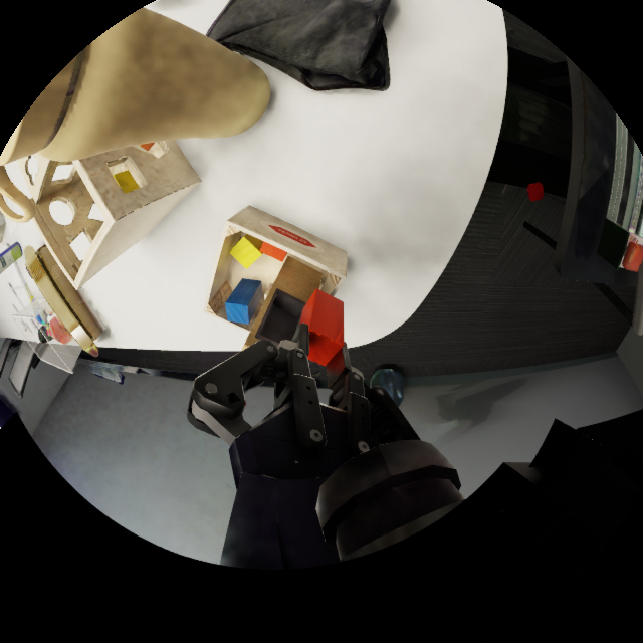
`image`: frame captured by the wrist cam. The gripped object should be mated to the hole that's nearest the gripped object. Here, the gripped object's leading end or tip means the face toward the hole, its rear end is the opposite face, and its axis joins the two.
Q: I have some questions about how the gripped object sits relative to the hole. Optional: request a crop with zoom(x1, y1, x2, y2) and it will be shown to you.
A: zoom(220, 250, 380, 410)
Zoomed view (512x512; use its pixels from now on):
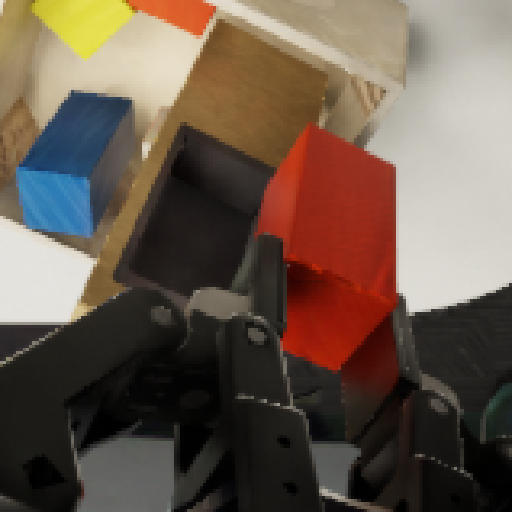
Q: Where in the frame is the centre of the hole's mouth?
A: (210, 220)
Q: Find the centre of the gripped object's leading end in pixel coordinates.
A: (297, 276)
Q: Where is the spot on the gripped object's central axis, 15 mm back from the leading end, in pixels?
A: (324, 239)
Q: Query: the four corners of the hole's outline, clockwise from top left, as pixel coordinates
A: (185, 134), (278, 180), (241, 323), (126, 270)
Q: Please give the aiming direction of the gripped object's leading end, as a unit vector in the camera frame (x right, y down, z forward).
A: [-0.49, 0.66, 0.57]
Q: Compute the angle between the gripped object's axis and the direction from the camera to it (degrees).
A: 51
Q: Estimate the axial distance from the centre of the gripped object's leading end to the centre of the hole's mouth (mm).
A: 2.8
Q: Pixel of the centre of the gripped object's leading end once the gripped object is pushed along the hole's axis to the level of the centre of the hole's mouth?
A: (292, 282)
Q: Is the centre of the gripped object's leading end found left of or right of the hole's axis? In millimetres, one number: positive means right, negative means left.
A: +28.0
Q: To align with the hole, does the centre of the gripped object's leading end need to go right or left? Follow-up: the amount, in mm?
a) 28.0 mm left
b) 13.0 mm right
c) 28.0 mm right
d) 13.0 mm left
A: a
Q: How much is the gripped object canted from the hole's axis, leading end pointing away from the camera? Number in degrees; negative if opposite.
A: -3
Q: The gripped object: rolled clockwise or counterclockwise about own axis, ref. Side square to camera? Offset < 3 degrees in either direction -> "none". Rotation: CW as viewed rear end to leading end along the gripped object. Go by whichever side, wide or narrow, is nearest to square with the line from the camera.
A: counterclockwise
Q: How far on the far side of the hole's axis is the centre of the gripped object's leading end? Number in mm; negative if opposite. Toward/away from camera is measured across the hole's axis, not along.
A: -2.5
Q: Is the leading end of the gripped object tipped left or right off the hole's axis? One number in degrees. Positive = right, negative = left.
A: 0
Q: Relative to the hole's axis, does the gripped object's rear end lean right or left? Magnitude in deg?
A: 0 degrees
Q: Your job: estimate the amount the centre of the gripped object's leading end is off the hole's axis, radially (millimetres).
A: 28.1
